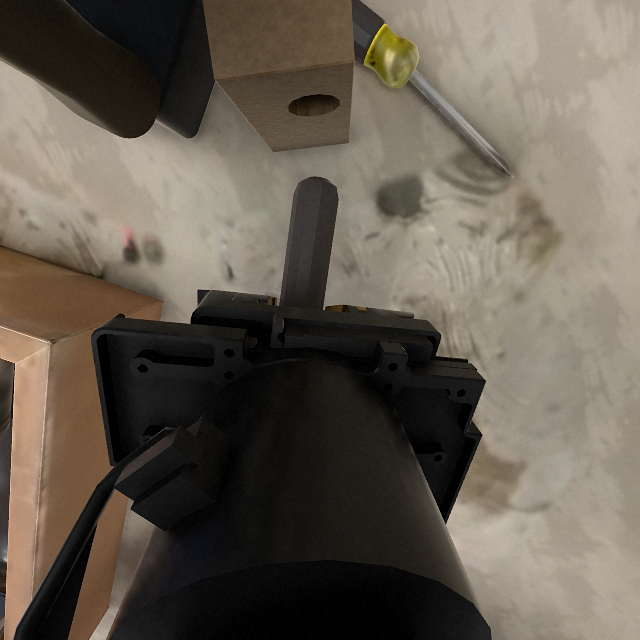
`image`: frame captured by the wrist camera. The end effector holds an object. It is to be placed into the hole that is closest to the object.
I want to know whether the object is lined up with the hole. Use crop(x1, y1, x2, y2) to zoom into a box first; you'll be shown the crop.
crop(140, 20, 450, 330)
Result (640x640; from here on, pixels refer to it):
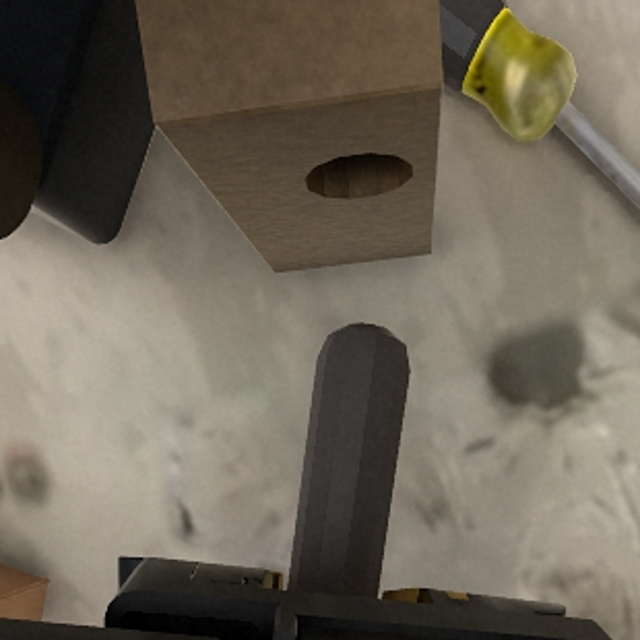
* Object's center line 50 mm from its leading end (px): (344, 531)
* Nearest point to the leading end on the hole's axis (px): (371, 326)
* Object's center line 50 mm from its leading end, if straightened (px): (386, 531)

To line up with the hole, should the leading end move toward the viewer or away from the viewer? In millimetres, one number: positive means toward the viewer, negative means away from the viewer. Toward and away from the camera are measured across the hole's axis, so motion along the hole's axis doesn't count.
+4.4

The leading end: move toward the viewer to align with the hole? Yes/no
Yes
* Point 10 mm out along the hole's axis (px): (363, 226)
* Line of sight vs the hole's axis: 70°
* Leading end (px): (368, 330)
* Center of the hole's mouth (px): (359, 177)

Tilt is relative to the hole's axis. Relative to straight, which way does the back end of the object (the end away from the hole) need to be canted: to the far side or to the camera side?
Far side
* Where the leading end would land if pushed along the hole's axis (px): (356, 185)
